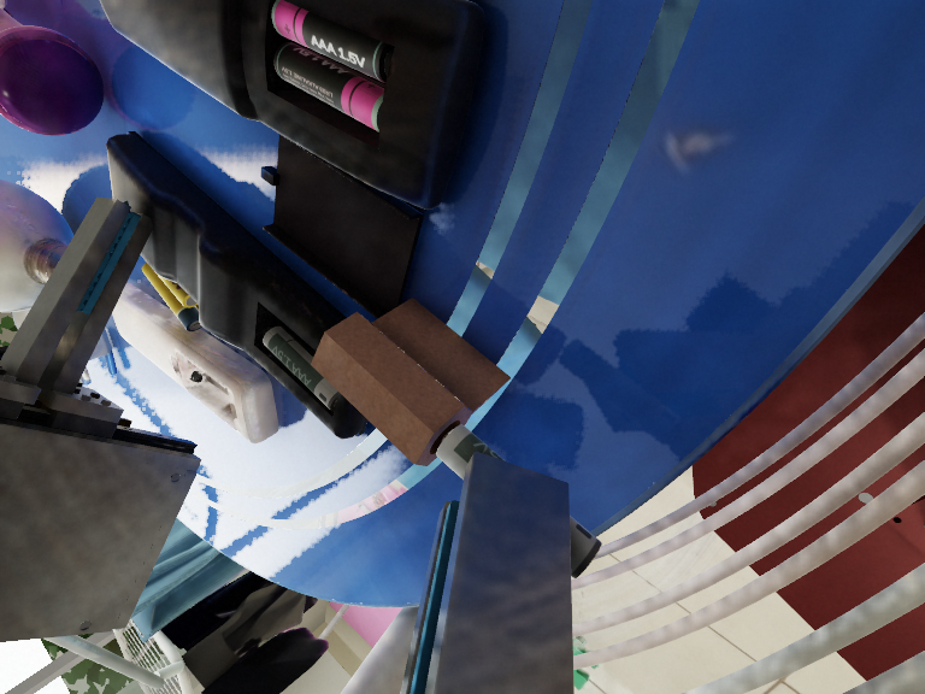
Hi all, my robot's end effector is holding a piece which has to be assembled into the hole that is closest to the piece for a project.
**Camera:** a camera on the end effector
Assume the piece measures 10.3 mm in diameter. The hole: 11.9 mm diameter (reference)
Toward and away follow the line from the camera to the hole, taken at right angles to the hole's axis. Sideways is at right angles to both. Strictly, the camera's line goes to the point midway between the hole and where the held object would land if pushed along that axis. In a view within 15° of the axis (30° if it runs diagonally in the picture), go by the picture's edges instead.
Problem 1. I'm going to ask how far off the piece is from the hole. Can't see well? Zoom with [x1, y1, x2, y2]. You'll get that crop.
[360, 360, 490, 490]
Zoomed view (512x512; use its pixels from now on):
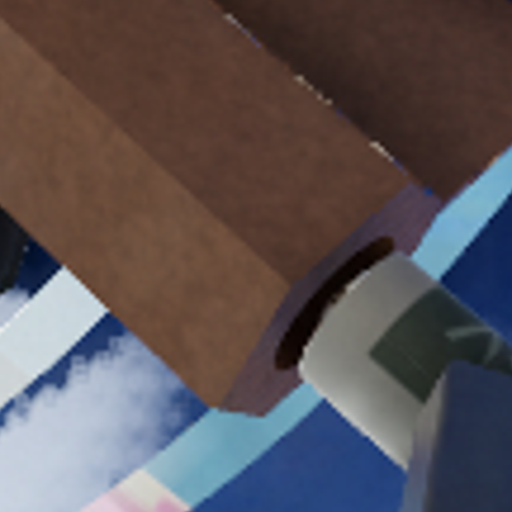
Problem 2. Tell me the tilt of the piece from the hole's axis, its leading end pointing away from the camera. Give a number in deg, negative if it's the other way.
-1
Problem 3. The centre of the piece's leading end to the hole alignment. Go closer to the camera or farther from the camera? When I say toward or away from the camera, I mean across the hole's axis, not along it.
Farther
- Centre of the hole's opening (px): (335, 303)
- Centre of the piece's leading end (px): (337, 300)
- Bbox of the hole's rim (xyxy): [273, 236, 394, 370]
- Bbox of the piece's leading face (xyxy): [283, 239, 389, 362]
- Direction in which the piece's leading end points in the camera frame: [-0.75, -0.59, 0.31]
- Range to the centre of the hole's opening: 14.1 cm
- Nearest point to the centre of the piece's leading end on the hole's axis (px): (355, 321)
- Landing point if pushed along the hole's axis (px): (316, 281)
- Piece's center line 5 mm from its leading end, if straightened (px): (393, 352)
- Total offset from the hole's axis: 7.4 mm
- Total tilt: 2 deg
